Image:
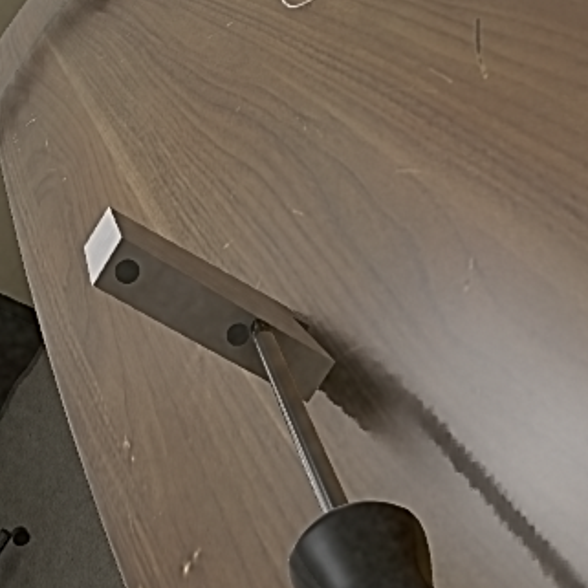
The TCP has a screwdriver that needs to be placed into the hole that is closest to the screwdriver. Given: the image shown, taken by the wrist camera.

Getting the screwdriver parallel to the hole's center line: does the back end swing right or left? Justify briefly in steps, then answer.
Leading end at [256, 319]
50 mm back along its center line: [290, 403]
If it were straight, that would be at [305, 380]
The difference has a component of 16.4 px left
At about 3.8 px/mm, that's 16.4 / 3.8 = 4.3 mm
Its back end leans asin(4.3 / 50) = 5° that way, so its leading end points right
Final answer: right
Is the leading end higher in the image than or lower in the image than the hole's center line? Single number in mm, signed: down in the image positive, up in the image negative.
-4.0
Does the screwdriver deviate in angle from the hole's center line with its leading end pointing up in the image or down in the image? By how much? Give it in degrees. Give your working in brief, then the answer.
Leading end at [256, 319]
50 mm back along its center line: [290, 403]
If it were straight, that would be at [305, 380]
The difference has a component of 21.6 px down in the image
At about 3.58 px/mm, that's 21.6 / 3.58 = 6.0 mm
Its back end leans asin(6.0 / 50) = 7° that way, so its leading end points up in the image
Final answer: up, 7°
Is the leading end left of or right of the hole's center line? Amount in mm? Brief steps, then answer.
Leading end at [256, 319], hole at [238, 334]
Gap along the axis ≈ 0.4 mm
Pushed straight in, it lands at [255, 319]
Its miss has a component of 19.0 px right
Scale that way ≈ 3.16 px/mm
Offset = 19.0 / 3.16 = 6.0 mm
Final answer: right, 6.0 mm
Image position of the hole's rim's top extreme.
[237, 323]
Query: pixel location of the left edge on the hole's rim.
[226, 336]
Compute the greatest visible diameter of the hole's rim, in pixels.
24 px
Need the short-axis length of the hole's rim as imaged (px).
22 px
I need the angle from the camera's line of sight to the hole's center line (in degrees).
23°
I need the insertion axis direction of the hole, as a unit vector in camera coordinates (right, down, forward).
[-0.41, -0.38, 0.83]
